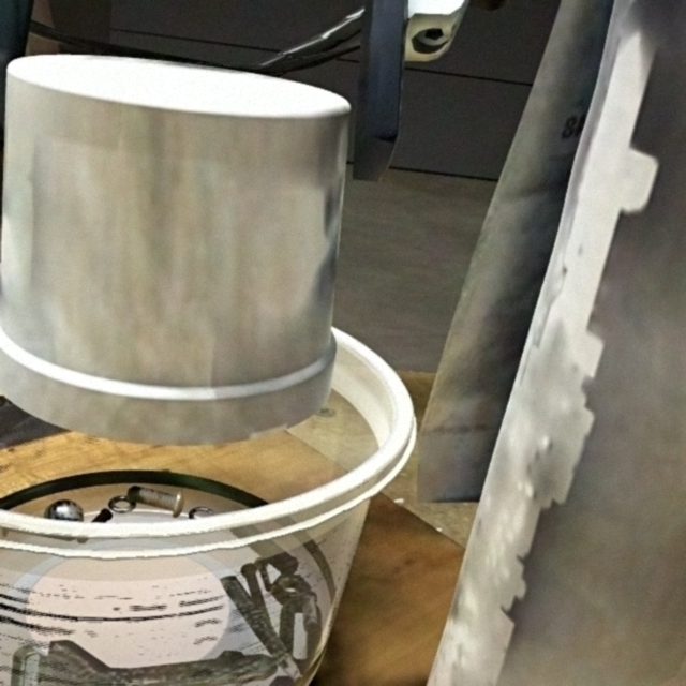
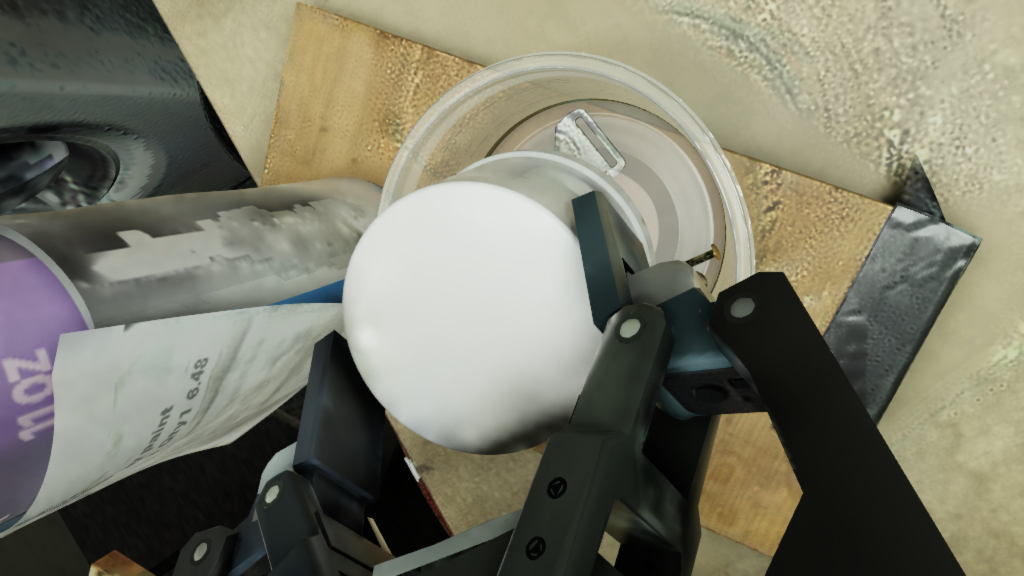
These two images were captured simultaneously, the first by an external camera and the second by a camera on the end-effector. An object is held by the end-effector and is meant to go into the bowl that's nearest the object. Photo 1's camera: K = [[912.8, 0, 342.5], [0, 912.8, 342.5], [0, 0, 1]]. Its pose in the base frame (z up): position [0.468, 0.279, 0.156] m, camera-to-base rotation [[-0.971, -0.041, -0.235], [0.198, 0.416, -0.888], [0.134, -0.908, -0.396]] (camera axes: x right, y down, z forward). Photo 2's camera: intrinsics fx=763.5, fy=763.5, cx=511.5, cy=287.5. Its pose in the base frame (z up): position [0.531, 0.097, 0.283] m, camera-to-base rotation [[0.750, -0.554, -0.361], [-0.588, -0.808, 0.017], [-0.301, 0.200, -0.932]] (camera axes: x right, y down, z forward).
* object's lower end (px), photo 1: [167, 365]
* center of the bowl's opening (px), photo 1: [143, 375]
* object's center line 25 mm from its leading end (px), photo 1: [175, 253]
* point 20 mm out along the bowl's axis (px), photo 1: [148, 287]
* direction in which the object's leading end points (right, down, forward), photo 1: [-0.13, 0.92, 0.36]
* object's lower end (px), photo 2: [535, 269]
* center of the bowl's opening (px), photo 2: [550, 258]
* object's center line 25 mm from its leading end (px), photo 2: [511, 289]
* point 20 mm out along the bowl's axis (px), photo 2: [531, 270]
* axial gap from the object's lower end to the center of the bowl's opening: 2 mm
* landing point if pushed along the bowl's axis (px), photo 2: [537, 268]
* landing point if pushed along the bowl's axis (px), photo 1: [166, 376]
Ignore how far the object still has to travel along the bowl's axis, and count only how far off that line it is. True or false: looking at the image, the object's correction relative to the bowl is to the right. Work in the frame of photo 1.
False
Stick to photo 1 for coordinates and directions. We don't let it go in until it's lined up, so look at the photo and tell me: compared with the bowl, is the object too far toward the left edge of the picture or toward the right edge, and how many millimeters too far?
Toward the right edge, 5 mm
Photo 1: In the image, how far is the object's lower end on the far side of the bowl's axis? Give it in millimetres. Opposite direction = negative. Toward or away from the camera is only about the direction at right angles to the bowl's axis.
0
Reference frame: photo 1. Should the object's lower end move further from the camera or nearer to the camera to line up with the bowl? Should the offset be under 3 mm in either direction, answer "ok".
ok
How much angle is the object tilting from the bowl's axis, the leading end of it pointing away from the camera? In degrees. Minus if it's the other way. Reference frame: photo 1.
-2
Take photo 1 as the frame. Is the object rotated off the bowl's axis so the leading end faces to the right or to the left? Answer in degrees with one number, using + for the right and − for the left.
0
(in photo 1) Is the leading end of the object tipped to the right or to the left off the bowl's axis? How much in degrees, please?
0°
